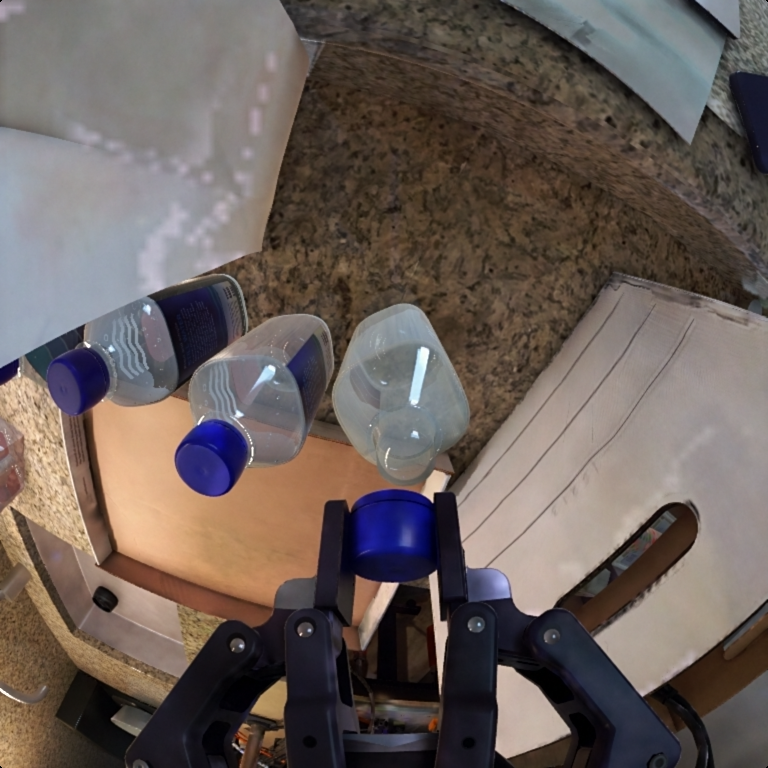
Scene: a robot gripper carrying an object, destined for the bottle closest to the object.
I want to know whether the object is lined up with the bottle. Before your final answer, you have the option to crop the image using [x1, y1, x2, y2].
[270, 380, 480, 590]
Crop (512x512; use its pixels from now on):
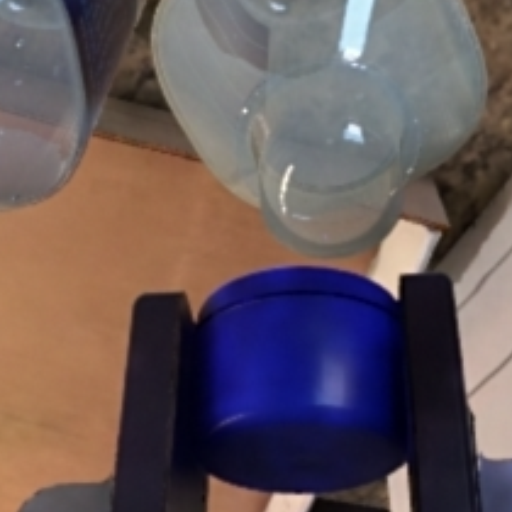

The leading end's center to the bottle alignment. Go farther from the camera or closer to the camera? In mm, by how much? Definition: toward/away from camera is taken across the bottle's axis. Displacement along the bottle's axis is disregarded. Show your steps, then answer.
Leading end at (300, 318), bottle at (332, 202)
Gap along the axis ≈ 23.5 mm
Pushed straight on, it lands at (298, 224)
Its miss has a component of 20.6 px farther from the camera
Scale that way ≈ 5.17 px/mm
Offset = 20.6 / 5.17 = 4.0 mm
=> 4.0 mm closer

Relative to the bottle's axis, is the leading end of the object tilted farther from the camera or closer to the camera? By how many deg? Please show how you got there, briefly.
If it were straight, the object would be seen about 40° from end-on
It's seen about 60° from end-on
Its tail end leans 60 - 40 = 20° farther from the camera, so its leading end points closer to the camera
=> 20° closer

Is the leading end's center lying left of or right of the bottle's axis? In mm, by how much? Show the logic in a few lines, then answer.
Leading end at (300, 318), bottle at (332, 202)
Gap along the axis ≈ 23.5 mm
Pushed straight on, it lands at (298, 224)
Its miss has a component of 34.2 px left
Scale that way ≈ 6.27 px/mm
Offset = 34.2 / 6.27 = 5.5 mm
=> 5.5 mm left
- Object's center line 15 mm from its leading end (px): (301, 415)
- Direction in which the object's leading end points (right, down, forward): [0.00, -0.65, 0.76]
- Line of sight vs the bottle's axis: 33°
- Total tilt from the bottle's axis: 19°
